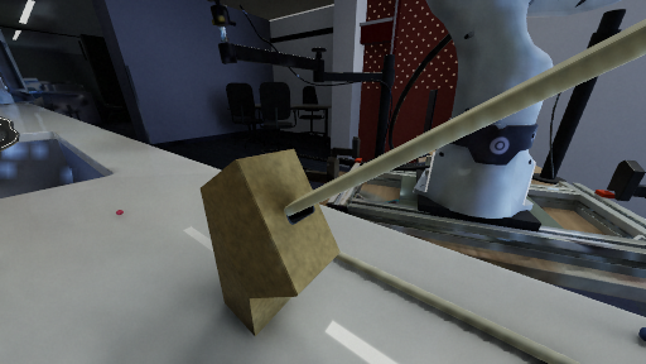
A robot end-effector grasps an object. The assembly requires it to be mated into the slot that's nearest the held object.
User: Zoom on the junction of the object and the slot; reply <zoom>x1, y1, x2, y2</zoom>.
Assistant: <zoom>240, 110, 430, 300</zoom>
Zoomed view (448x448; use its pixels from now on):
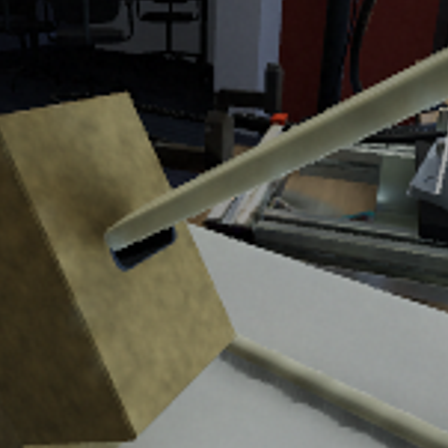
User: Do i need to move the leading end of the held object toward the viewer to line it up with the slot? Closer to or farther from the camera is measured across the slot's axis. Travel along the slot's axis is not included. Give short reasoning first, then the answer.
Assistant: Leading end at (125, 229), slot at (145, 240)
Gap along the axis ≈ 2.1 mm
Pushed straight in, it lands at (116, 232)
Its miss has a component of 24.5 px toward the viewer
Scale that way ≈ 4.74 px/mm
Offset = 24.5 / 4.74 = 5.2 mm
Answer: no
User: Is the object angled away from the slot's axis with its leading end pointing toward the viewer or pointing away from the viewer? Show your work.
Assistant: If it were straight, the object would be seen about 44° from end-on
It's seen about 37° from end-on
Its back end leans 44 - 37 = 7° toward the viewer, so its leading end points away from the viewer
Answer: away
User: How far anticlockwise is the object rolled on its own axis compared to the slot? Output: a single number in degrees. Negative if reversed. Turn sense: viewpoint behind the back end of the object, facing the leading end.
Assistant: 6
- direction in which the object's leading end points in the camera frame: [-0.65, 0.34, 0.68]
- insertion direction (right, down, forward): [-0.73, 0.34, 0.60]
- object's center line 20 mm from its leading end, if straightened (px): (228, 185)
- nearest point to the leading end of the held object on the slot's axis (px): (154, 236)
